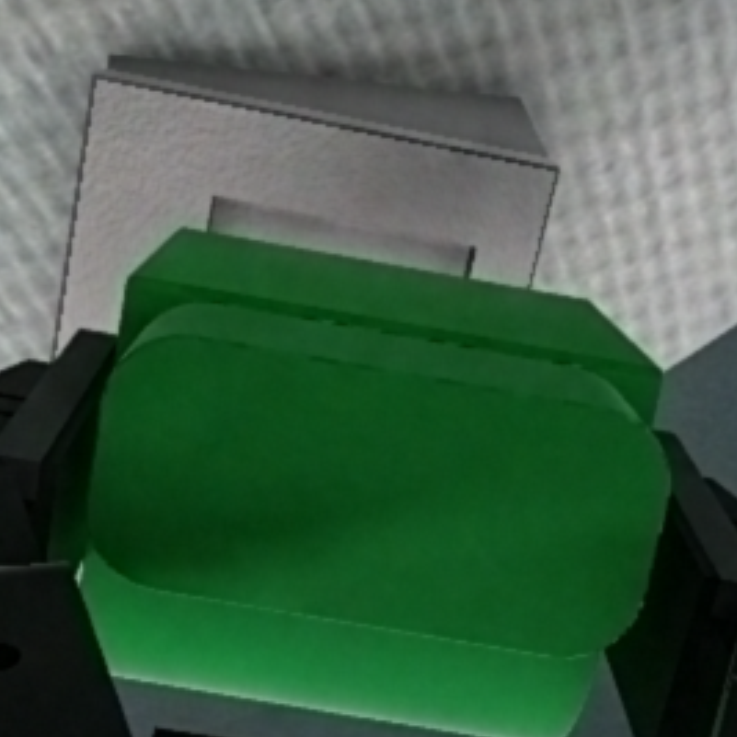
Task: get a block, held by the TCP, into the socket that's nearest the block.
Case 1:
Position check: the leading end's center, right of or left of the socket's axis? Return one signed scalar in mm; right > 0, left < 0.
6.7
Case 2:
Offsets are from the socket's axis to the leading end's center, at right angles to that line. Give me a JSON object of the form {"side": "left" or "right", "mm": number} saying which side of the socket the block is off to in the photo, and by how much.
{"side": "right", "mm": 6.7}
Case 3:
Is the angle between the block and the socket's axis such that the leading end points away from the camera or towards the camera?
away
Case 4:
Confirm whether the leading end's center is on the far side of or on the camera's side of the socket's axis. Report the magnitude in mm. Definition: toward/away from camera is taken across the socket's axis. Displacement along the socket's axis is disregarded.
camera's side, 15.1 mm
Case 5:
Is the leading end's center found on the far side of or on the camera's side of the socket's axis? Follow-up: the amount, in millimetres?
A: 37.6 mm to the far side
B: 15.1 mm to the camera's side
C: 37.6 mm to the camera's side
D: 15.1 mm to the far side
B
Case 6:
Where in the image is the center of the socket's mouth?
[320, 342]
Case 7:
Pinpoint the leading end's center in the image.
[350, 452]
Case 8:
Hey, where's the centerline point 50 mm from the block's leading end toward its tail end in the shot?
[351, 618]
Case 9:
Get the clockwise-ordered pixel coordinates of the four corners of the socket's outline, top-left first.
[212, 195], [476, 247], [422, 481], [170, 433]
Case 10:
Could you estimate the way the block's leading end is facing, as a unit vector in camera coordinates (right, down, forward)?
[-0.01, -0.15, 0.99]
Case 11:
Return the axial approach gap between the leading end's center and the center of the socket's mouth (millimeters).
96.4 mm
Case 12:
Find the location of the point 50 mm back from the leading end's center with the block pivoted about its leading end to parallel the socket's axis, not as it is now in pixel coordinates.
[347, 650]
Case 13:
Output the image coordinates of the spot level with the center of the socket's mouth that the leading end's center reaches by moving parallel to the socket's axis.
[353, 282]
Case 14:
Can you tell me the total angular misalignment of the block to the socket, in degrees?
4°
